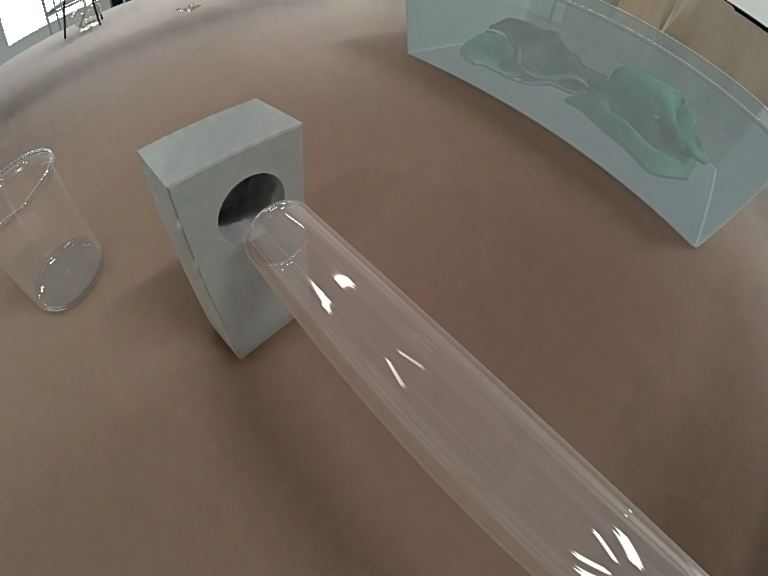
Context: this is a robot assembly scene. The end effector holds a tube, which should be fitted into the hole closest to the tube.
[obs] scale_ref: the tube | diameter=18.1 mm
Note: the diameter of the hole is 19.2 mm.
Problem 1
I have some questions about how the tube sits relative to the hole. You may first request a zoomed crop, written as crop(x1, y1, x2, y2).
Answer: crop(170, 100, 520, 450)
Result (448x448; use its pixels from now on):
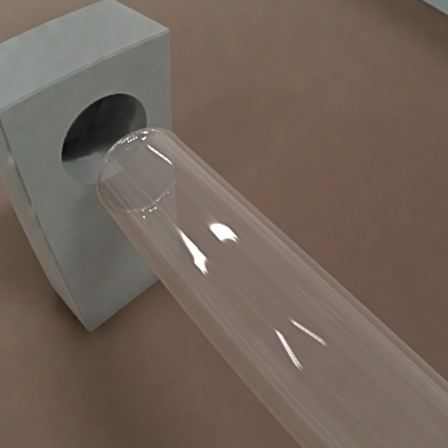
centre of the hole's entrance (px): (105, 140)
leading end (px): (140, 171)
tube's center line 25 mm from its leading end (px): (219, 256)
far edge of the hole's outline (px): (129, 161)
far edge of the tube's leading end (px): (166, 194)
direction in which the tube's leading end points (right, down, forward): [-0.64, -0.59, 0.50]
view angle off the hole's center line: 47°
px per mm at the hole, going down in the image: 5.4
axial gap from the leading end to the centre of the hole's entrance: 8.8 mm
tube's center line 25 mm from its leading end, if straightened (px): (238, 256)
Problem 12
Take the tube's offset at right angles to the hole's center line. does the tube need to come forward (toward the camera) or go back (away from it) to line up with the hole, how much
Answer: forward, 3.1 mm
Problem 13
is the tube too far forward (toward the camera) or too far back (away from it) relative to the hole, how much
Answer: too far back, 3.1 mm
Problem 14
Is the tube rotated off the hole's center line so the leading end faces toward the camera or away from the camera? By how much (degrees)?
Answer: 11° away
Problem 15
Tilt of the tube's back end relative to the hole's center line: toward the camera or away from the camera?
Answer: toward
